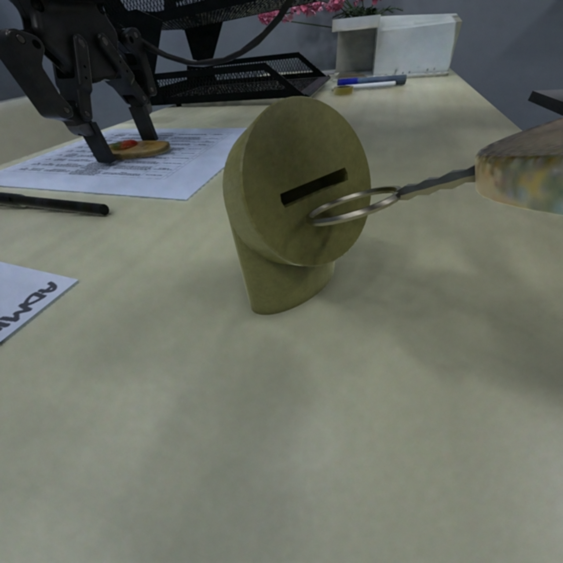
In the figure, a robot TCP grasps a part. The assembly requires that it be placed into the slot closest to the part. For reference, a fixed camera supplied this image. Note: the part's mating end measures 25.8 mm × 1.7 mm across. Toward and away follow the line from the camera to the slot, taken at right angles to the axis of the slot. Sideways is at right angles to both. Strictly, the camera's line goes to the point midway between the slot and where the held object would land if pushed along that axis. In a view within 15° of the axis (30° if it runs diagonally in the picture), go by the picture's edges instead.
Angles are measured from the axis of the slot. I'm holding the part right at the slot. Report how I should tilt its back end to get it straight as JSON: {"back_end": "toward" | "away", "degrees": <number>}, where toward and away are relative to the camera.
{"back_end": "away", "degrees": 1.6}

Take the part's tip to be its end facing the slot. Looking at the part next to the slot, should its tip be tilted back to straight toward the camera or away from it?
Its tip should be tilted back toward the camera.

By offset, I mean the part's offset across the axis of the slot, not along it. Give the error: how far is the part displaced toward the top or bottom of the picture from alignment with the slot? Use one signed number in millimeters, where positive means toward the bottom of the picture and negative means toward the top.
+7 mm

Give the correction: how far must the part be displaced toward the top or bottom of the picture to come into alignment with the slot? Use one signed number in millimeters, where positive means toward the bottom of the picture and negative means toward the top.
-7 mm

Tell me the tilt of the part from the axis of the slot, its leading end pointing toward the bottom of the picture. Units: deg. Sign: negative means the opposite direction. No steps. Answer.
-3.7

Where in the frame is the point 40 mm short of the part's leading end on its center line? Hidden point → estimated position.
(463, 193)

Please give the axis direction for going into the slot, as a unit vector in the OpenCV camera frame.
[-0.50, -0.12, 0.86]

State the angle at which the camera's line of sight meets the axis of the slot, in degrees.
39.5 degrees

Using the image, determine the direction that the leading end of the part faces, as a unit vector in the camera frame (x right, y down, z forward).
[-0.49, -0.19, 0.85]

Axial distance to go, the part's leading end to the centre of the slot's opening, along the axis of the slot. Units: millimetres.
2 mm

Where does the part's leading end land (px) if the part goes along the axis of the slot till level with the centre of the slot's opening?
(317, 208)

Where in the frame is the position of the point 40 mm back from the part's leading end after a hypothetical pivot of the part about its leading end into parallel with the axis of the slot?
(466, 177)

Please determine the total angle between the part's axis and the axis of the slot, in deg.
4.0 degrees
